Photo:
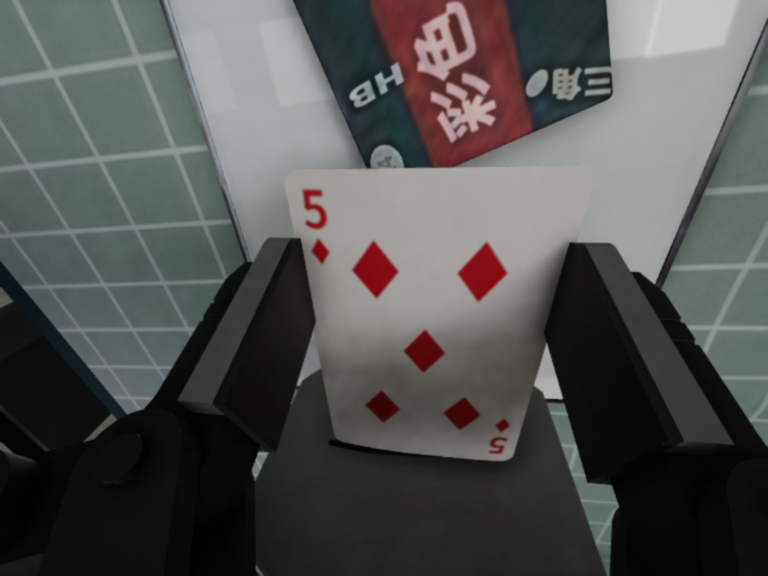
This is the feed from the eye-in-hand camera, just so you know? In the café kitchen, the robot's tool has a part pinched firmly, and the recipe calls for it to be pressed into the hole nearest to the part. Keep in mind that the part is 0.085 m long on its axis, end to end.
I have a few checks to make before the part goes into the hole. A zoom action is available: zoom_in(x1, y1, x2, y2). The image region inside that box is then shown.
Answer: zoom_in(230, 120, 680, 570)
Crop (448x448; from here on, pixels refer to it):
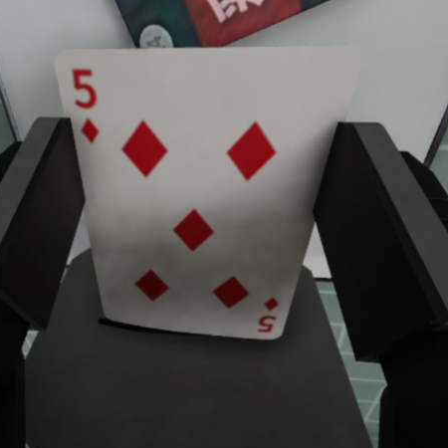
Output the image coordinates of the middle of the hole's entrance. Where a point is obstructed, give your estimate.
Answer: (179, 329)
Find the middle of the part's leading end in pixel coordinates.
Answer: (188, 330)
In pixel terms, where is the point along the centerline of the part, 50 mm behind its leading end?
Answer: (194, 205)
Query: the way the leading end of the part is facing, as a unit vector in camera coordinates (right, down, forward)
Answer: [0.03, 0.85, 0.52]
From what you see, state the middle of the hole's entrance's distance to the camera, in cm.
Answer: 12.2 cm
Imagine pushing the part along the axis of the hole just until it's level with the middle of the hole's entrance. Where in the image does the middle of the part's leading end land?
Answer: (189, 343)
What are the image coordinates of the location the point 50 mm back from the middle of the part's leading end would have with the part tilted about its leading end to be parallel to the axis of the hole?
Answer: (182, 206)
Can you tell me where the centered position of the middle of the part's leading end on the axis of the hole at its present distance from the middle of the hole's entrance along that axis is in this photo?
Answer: (178, 315)
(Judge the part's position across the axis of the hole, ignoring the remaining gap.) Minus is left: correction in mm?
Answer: -3.2 mm
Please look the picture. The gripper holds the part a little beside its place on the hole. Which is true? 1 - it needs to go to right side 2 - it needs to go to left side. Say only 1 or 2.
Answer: 2
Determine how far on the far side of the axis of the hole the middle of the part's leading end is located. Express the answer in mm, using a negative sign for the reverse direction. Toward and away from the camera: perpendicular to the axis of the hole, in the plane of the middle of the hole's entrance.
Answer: -5.2
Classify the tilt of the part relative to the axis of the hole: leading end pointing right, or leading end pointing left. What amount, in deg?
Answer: Left, 3.3 degrees
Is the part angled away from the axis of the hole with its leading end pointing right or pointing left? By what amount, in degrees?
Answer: Left, 3.3 degrees
